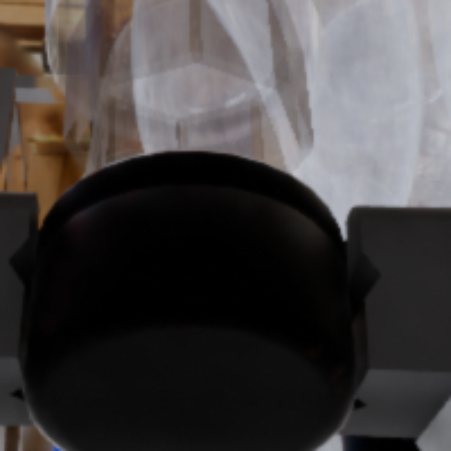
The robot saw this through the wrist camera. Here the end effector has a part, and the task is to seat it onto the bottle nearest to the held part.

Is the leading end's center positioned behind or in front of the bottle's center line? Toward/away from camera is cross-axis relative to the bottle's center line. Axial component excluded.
behind
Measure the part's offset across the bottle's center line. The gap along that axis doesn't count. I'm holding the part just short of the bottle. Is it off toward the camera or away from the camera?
It's off away from the camera.
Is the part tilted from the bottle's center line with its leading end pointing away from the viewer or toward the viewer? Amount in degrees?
away, 4°
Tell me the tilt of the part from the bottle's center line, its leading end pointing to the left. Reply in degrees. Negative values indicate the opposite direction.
-2
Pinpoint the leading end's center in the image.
(190, 258)
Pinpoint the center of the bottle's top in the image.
(189, 144)
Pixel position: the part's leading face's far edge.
(193, 347)
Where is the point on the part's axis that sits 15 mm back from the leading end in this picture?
(190, 385)
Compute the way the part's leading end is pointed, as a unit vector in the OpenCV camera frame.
[-0.01, -0.79, 0.62]
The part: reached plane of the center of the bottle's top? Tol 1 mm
no
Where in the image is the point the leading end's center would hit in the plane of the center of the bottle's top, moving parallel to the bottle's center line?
(188, 184)
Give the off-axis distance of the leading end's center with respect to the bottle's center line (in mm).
6 mm
